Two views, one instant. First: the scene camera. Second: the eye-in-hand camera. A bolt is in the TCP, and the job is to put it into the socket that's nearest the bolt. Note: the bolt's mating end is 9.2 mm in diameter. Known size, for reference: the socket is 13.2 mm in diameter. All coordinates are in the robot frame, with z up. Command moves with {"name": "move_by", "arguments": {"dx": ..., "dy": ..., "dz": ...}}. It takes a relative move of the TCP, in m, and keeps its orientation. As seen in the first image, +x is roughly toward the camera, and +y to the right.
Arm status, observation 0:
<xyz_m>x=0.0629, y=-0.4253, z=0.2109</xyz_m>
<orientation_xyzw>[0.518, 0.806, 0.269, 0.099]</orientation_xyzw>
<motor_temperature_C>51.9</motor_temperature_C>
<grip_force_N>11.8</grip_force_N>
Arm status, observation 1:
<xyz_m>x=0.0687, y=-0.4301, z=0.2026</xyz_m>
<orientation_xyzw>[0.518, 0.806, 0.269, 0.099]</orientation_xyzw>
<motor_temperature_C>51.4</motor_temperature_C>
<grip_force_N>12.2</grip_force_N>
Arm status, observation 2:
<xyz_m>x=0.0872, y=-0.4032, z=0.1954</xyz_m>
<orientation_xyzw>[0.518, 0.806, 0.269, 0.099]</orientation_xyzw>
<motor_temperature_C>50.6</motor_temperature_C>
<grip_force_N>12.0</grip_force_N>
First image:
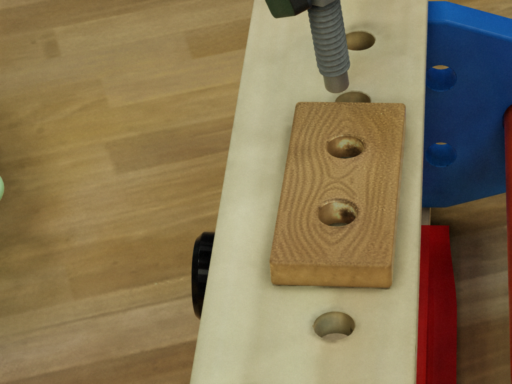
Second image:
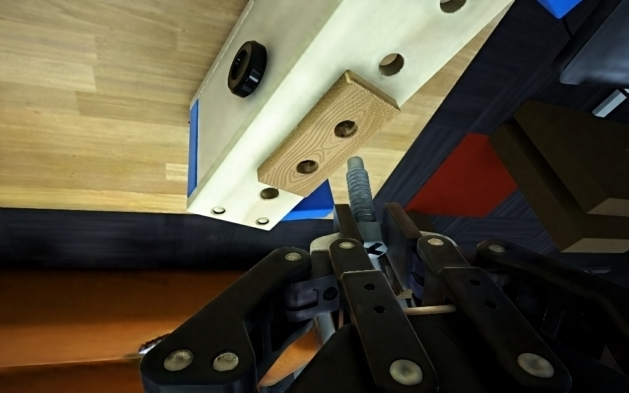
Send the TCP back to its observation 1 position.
{"name": "move_by", "arguments": {"dx": -0.0185, "dy": -0.0269, "dz": 0.0072}}
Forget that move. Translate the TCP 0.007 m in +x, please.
{"name": "move_by", "arguments": {"dx": 0.0070, "dy": 0.0000, "dz": 0.0000}}
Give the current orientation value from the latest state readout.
[0.518, 0.806, 0.269, 0.099]
